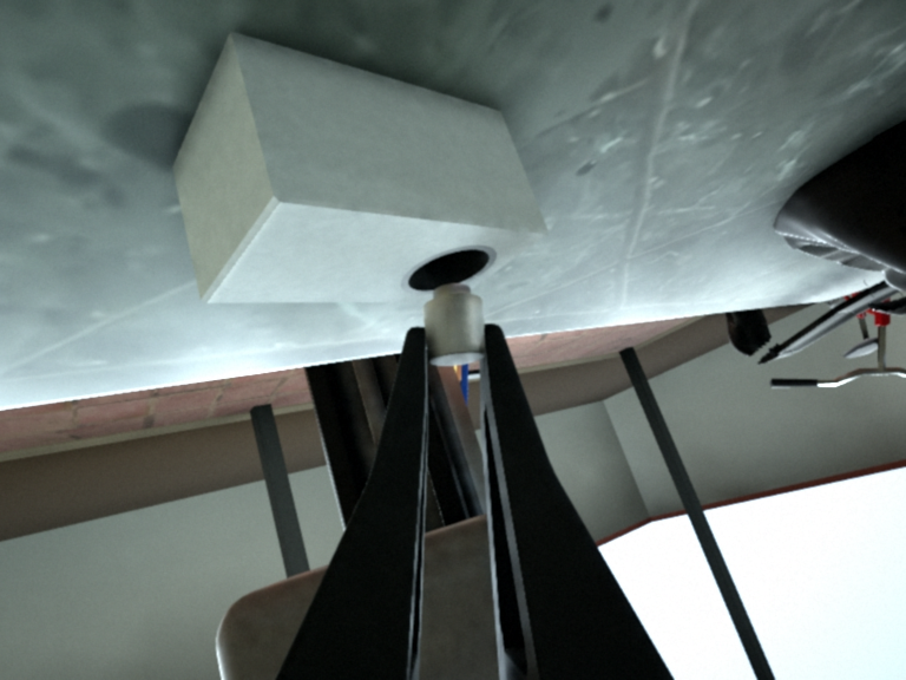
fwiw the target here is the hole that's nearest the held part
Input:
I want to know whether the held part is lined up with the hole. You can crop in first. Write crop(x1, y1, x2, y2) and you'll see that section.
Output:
crop(350, 200, 530, 380)
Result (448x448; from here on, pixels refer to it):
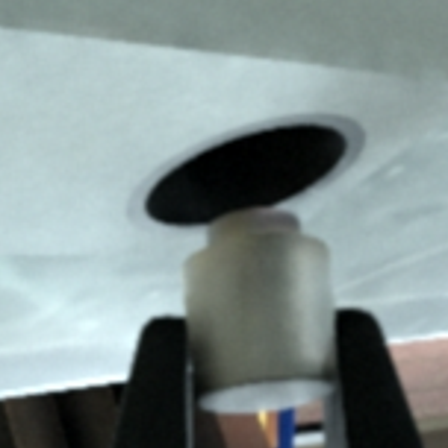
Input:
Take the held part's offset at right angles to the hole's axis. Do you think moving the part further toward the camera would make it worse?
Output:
No
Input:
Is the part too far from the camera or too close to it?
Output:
Too far from the camera, by 6 mm.
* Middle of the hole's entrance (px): (246, 178)
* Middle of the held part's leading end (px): (251, 223)
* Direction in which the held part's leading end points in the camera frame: [-0.11, -0.96, 0.26]
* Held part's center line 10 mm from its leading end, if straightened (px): (289, 335)
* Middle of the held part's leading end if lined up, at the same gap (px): (251, 193)
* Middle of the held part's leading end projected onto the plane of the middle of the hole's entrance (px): (246, 208)
